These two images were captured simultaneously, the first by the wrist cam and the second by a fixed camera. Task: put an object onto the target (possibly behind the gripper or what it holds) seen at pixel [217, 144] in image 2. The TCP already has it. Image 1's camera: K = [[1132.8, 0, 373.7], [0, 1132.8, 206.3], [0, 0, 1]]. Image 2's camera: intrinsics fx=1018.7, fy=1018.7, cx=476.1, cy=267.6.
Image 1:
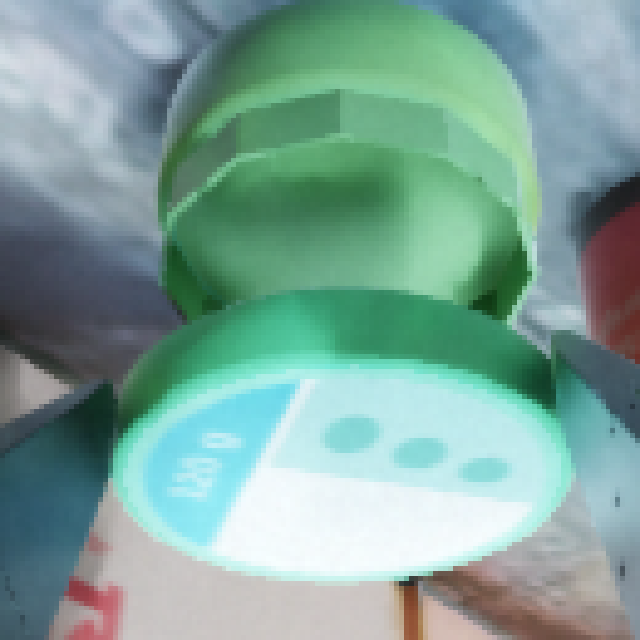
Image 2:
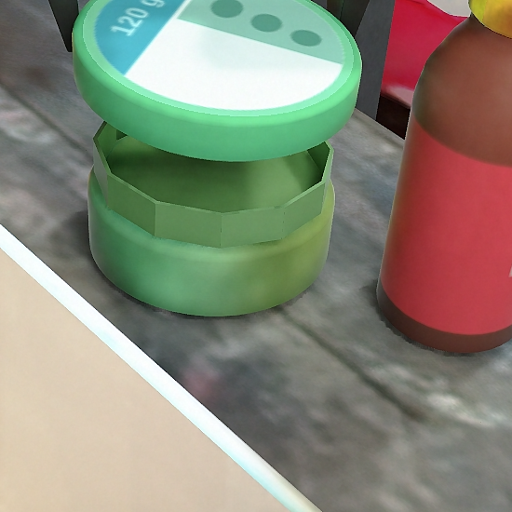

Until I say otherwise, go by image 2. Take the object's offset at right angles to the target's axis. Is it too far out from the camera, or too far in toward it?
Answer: Too far in toward the camera, 8.2 mm.

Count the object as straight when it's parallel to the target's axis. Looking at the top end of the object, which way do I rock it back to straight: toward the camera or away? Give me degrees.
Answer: Away from the camera, 3°

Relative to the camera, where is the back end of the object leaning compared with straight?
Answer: Toward the camera

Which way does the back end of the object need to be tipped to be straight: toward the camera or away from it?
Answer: The back end needs to be tipped away from the camera.
